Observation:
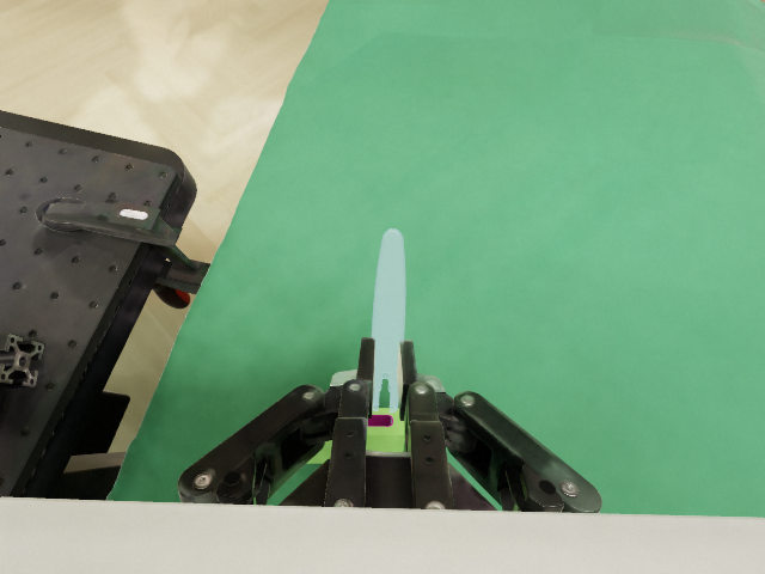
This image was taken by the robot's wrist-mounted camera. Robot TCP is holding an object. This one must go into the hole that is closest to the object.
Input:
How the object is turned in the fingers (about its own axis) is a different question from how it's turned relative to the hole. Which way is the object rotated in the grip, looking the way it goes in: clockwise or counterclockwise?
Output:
clockwise

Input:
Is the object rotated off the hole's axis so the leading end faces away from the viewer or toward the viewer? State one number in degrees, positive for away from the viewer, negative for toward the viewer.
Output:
-9

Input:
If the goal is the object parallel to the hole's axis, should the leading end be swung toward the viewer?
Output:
No

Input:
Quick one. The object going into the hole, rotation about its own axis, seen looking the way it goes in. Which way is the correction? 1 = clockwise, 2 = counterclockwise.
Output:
2
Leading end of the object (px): (384, 408)
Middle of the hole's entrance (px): (376, 420)
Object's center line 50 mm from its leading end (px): (387, 342)
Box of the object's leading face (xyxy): [370, 403, 397, 413]
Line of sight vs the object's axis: 41 degrees
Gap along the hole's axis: 1.11 cm
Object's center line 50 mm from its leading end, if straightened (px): (387, 353)
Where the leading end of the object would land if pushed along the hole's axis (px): (383, 418)
